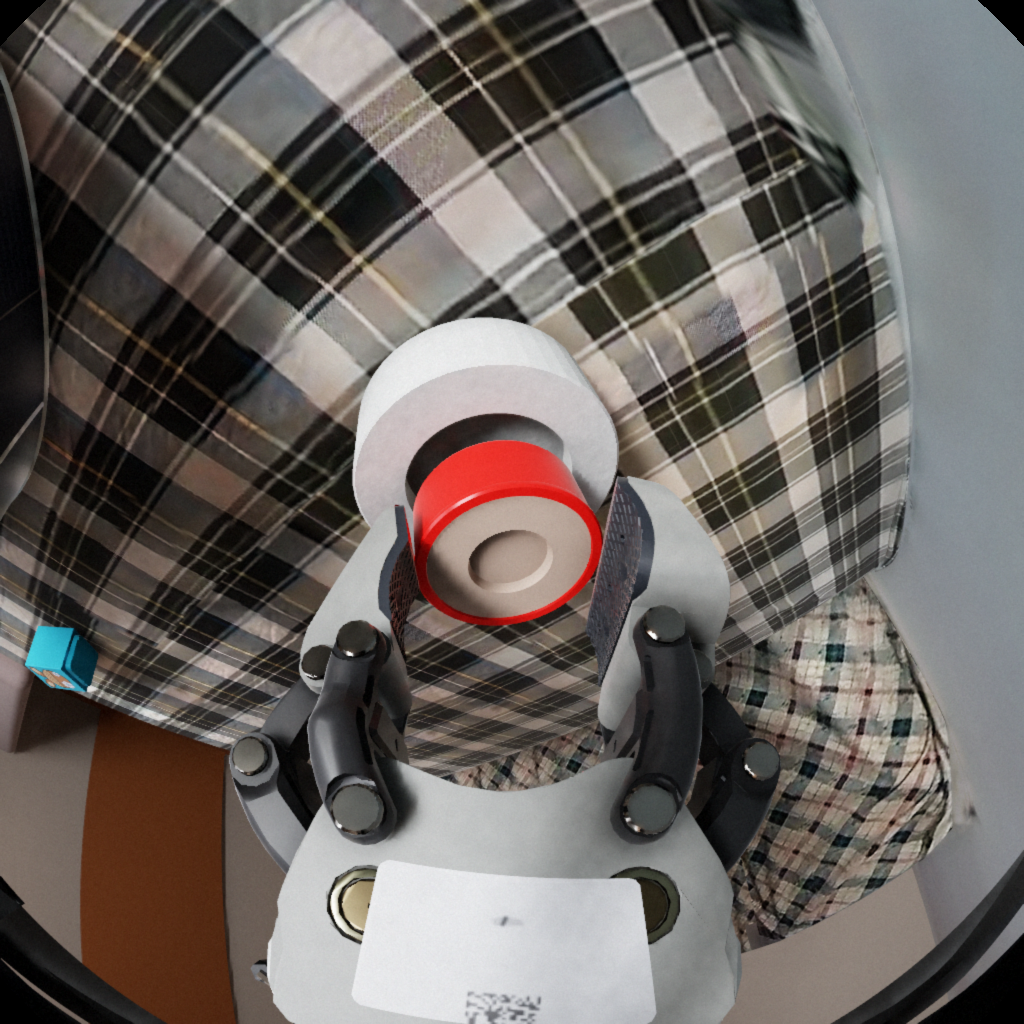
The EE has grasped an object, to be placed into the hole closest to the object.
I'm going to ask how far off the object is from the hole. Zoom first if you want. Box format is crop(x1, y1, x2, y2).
crop(310, 270, 660, 620)
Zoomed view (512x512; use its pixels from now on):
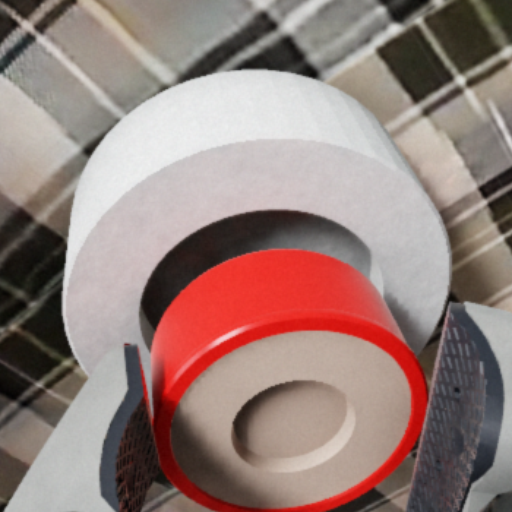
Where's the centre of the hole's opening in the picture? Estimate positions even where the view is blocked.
(263, 313)
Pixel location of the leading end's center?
(273, 352)
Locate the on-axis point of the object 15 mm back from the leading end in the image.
(285, 398)
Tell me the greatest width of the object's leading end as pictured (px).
241
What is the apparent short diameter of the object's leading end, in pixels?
189
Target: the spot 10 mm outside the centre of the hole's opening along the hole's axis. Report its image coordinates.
(271, 346)
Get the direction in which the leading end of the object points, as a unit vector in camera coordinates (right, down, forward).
[-0.19, -0.61, 0.77]
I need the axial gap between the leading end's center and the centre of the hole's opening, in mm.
6.1
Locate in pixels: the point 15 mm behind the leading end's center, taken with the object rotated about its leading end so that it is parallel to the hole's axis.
(285, 405)
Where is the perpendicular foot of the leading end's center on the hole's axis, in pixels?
(268, 333)
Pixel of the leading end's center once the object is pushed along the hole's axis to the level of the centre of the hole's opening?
(268, 332)
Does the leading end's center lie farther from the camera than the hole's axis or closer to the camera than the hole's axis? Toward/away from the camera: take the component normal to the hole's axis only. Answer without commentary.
Farther
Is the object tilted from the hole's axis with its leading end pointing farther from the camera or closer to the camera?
Farther
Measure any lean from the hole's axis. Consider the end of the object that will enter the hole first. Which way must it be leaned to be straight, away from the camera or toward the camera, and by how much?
Toward the camera, 7°
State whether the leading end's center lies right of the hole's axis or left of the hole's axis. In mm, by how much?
0.1 mm right
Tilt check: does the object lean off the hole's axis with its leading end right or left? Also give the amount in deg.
1° left
